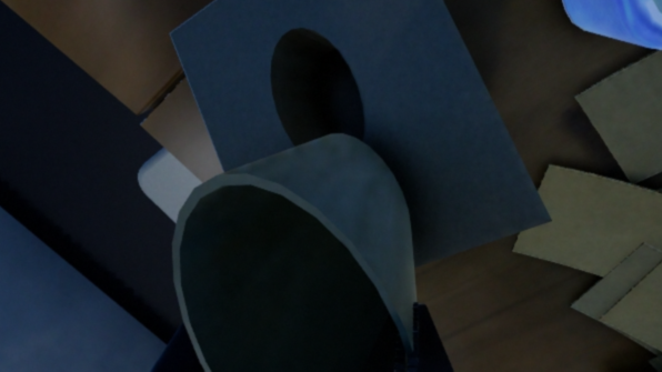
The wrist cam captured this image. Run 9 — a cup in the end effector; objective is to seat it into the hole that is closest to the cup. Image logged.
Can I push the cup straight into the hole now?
No. Swing the cup's rear end 10.2° up in the image and 8.6° away from the camera, pivoting on its leading end. Shift the cup 28.0 mm up in the image and 10.9 mm away from the camera. Then slide it straight in.
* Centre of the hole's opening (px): [315, 99]
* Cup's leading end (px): [360, 200]
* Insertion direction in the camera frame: [0.33, -0.03, 0.94]
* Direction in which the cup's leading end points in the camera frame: [0.15, -0.18, 0.97]
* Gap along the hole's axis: 6.8 mm
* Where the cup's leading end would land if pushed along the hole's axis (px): [369, 195]
